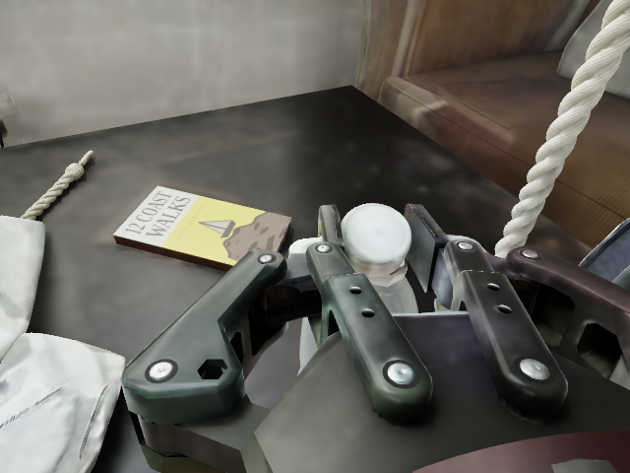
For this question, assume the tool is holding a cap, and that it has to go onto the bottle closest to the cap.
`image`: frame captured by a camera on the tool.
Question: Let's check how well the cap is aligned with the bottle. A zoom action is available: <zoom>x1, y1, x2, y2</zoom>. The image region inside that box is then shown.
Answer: <zoom>290, 180, 440, 330</zoom>
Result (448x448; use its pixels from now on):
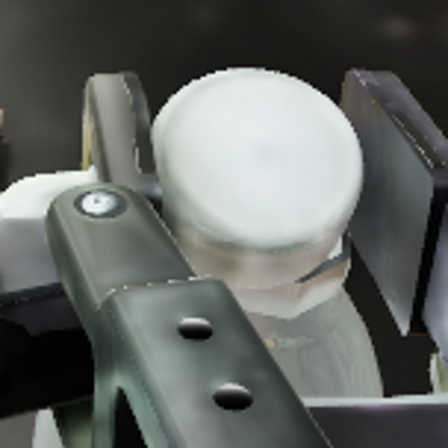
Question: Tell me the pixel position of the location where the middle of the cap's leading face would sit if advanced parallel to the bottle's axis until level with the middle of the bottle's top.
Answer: (237, 218)
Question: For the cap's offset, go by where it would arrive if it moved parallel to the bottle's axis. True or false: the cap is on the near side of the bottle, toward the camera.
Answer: True
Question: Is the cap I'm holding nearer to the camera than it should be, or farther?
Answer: It's nearer than it should be.
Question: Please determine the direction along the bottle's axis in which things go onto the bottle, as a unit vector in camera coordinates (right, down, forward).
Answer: [-0.09, 0.71, 0.70]
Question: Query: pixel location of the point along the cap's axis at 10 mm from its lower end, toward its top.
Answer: (254, 160)
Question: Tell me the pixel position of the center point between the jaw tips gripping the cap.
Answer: (236, 132)
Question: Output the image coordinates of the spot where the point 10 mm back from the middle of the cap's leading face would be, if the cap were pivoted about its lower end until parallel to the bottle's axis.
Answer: (257, 145)
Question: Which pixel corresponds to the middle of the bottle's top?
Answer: (274, 218)
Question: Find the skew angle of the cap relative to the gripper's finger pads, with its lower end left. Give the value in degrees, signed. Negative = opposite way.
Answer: -1.2
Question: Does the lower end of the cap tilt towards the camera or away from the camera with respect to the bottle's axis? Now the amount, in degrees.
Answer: Away, 15.5 degrees
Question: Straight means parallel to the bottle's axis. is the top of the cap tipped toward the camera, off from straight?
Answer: yes
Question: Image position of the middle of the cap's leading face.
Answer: (243, 196)
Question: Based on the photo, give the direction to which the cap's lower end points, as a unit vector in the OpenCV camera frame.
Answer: [-0.02, 0.51, 0.86]
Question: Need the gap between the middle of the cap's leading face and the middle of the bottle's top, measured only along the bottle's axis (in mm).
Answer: 4.6 mm
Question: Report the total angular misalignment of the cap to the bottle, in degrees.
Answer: 15.5 degrees
